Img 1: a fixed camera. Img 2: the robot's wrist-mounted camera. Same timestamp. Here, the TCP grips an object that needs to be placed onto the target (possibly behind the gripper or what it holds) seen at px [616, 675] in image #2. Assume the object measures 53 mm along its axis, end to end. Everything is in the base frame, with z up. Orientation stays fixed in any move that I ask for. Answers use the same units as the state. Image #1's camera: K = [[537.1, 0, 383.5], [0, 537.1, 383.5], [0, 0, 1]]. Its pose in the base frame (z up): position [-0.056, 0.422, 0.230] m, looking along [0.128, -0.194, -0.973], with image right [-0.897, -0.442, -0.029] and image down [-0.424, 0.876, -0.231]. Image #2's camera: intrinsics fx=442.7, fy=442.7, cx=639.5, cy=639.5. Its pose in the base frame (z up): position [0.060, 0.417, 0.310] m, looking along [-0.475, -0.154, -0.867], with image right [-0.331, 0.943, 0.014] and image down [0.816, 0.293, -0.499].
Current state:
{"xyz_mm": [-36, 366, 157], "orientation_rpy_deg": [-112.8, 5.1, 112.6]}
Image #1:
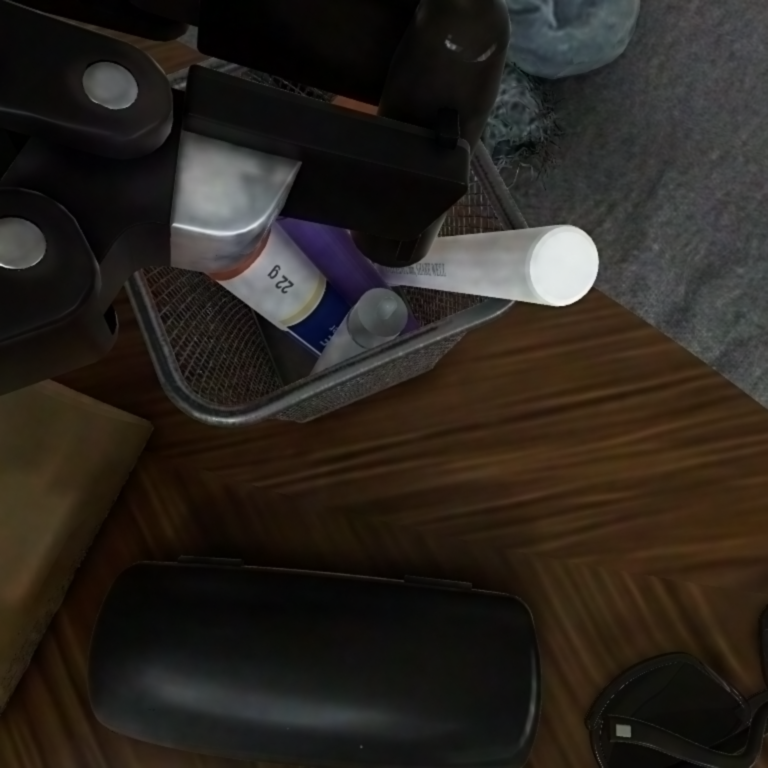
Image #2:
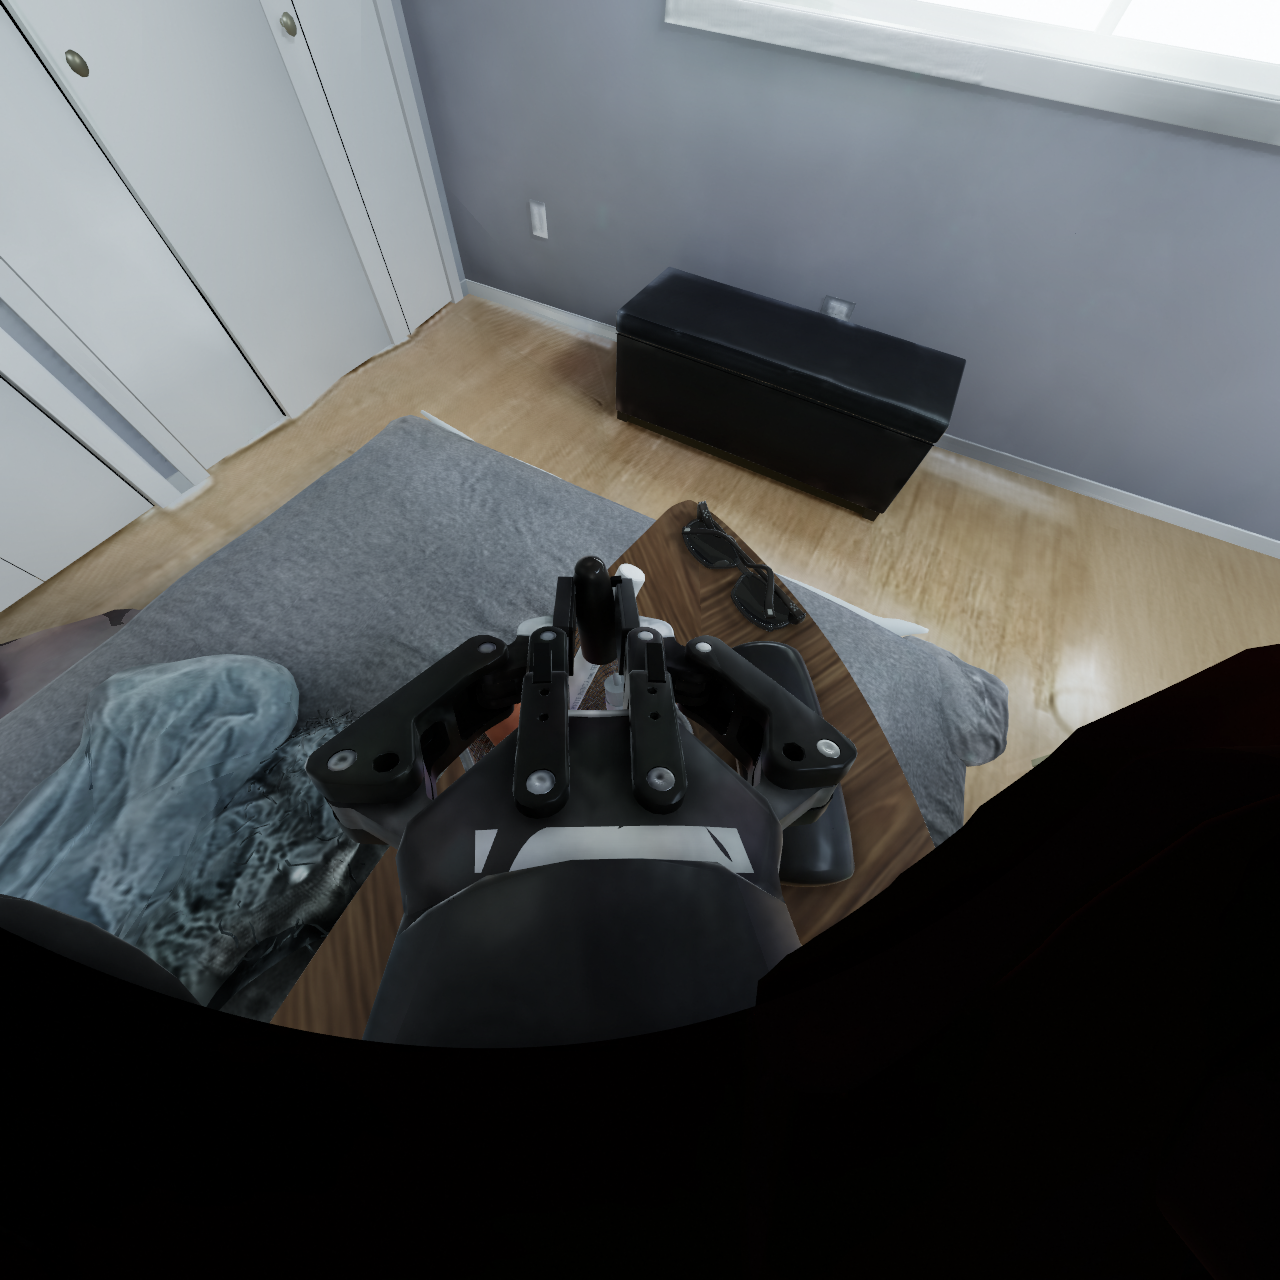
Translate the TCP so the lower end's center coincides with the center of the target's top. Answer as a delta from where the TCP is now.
[-2, 6, -26]

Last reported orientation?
[-112.8, 5.1, 112.6]
